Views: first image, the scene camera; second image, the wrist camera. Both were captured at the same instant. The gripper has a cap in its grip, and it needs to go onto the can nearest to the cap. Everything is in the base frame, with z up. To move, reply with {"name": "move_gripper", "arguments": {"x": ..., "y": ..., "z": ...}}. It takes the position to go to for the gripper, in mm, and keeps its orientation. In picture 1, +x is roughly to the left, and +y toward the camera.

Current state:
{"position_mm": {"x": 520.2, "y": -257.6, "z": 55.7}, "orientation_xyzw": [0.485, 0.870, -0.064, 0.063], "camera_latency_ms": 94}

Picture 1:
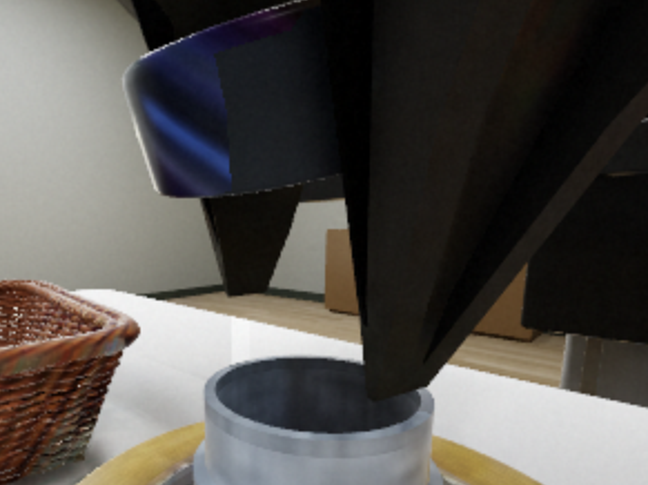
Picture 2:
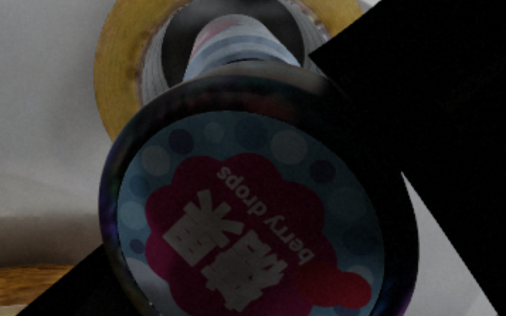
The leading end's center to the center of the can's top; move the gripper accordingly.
{"name": "move_gripper", "arguments": {"x": 517.3, "y": -258.3, "z": 14.9}}
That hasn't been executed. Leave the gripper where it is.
{"name": "move_gripper", "arguments": {"x": 520.2, "y": -257.6, "z": 55.7}}
